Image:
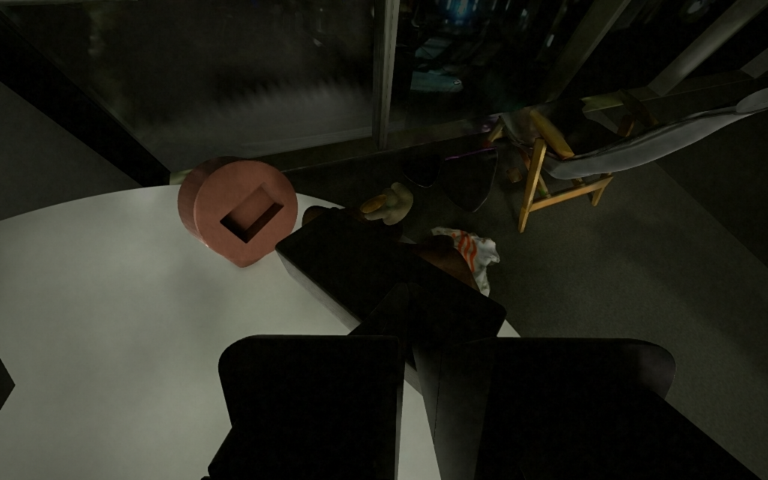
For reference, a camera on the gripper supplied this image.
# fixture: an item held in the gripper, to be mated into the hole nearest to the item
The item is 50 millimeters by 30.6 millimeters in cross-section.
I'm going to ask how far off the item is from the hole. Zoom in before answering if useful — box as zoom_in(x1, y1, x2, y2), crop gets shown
zoom_in(140, 110, 450, 420)
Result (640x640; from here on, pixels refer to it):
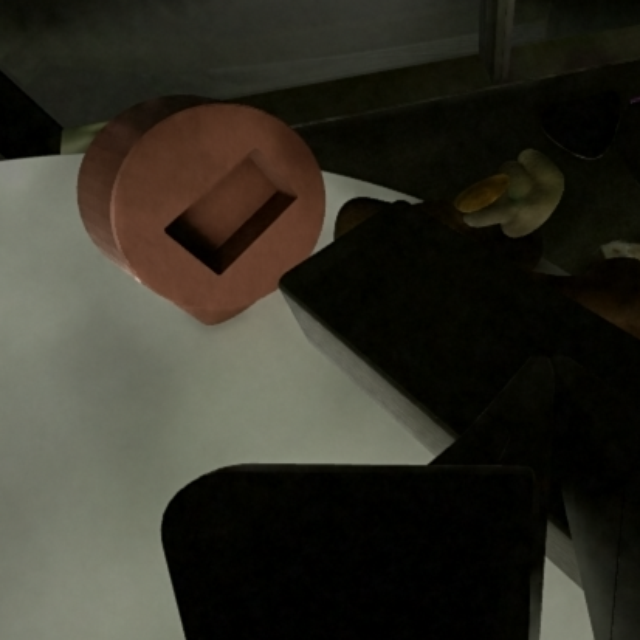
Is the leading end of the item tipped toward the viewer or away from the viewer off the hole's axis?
Toward
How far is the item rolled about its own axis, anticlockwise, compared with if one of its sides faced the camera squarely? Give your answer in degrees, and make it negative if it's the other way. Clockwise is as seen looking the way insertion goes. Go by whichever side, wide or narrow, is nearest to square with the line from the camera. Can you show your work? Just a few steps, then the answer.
Across its leading end, its midline runs from [292, 309] to [404, 229]
Square to the camera, that would run from [306, 322] to [395, 212]
So it's rolled about 23° clockwise
Final answer: -23
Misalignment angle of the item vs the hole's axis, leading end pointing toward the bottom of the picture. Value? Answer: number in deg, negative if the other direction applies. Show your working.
Leading end at [352, 266]
50 mm back along its center line: [459, 345]
If it were straight, that would be at [466, 316]
The difference has a component of 30.2 px toward the bottom of the picture
At about 3.48 px/mm, that's 30.2 / 3.48 = 8.7 mm
Its rear end leans asin(8.7 / 50) = 10° that way, so its leading end points toward the top of the picture
Final answer: -10
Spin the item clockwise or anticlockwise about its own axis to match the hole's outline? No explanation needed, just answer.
Anticlockwise
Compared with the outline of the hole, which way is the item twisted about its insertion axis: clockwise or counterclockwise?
It's twisted clockwise.
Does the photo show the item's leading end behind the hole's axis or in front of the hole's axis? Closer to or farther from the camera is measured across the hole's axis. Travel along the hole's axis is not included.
In front
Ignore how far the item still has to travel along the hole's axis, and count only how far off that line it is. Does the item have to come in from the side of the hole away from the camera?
No
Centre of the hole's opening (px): [237, 211]
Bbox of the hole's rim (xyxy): [162, 146, 298, 276]
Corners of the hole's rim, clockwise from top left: [162, 230], [256, 146], [298, 196], [219, 276]
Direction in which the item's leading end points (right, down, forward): [-0.77, -0.47, 0.44]
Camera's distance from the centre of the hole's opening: 24.1 cm
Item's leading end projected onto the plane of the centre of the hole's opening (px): [223, 210]
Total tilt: 11 deg
